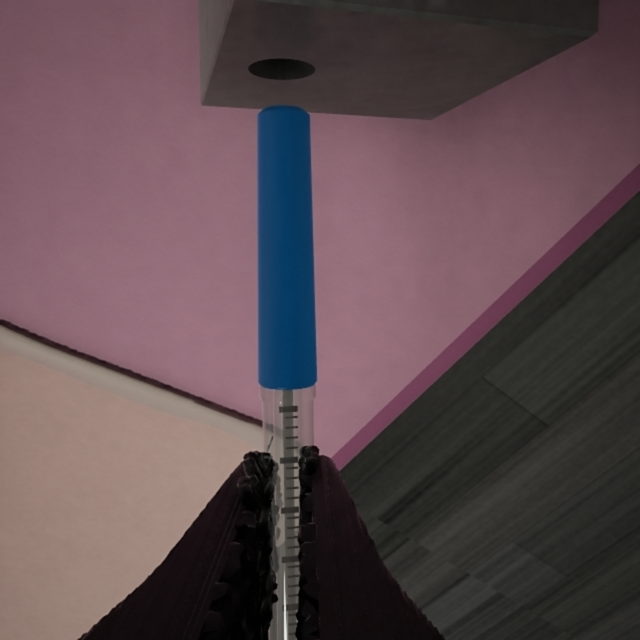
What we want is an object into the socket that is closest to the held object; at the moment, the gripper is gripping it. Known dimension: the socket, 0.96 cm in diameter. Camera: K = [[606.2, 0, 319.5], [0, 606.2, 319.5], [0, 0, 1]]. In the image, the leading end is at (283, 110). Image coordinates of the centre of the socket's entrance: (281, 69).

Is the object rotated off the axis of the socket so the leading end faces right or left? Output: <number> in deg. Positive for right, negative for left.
0
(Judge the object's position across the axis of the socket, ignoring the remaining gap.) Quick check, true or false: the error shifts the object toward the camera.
False
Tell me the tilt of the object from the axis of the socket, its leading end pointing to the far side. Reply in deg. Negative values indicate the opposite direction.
-1
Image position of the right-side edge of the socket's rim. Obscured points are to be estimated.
(315, 70)
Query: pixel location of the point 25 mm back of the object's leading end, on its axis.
(286, 280)
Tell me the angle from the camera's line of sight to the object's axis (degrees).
77
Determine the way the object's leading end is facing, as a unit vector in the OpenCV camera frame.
[-0.01, -0.99, -0.11]
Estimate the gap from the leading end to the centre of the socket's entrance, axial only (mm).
5.3
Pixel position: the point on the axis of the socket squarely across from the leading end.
(282, 107)
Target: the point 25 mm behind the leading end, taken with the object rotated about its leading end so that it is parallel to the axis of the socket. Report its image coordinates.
(285, 280)
